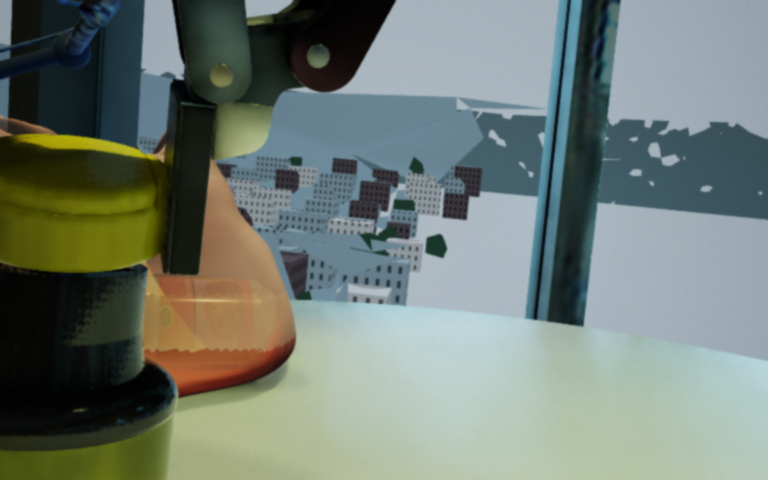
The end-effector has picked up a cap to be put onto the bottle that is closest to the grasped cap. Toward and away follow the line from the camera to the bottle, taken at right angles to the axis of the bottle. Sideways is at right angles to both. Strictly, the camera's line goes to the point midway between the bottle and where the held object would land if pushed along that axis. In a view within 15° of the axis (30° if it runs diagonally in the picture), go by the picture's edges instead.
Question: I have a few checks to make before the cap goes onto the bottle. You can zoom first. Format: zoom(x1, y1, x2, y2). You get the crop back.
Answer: zoom(0, 110, 230, 340)
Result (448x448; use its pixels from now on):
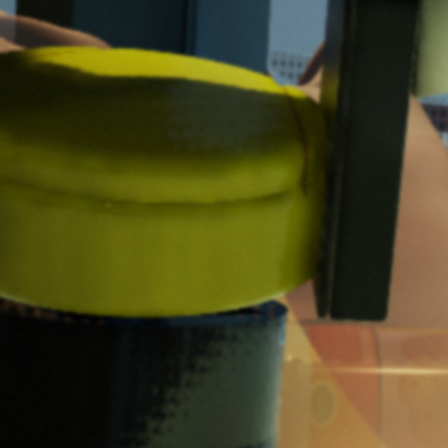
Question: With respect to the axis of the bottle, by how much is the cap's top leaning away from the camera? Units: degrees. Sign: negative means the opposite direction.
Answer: -17
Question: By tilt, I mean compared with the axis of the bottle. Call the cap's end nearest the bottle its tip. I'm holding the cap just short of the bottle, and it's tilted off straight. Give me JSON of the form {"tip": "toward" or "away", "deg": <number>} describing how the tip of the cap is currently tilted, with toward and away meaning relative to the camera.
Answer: {"tip": "away", "deg": 17}
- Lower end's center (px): [134, 236]
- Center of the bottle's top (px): [130, 299]
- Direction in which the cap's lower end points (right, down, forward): [-0.21, 0.92, 0.34]
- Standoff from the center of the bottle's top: 6.8 mm
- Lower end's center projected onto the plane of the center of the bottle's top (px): [130, 297]
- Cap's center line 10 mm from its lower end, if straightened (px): [139, 146]
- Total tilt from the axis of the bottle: 17°
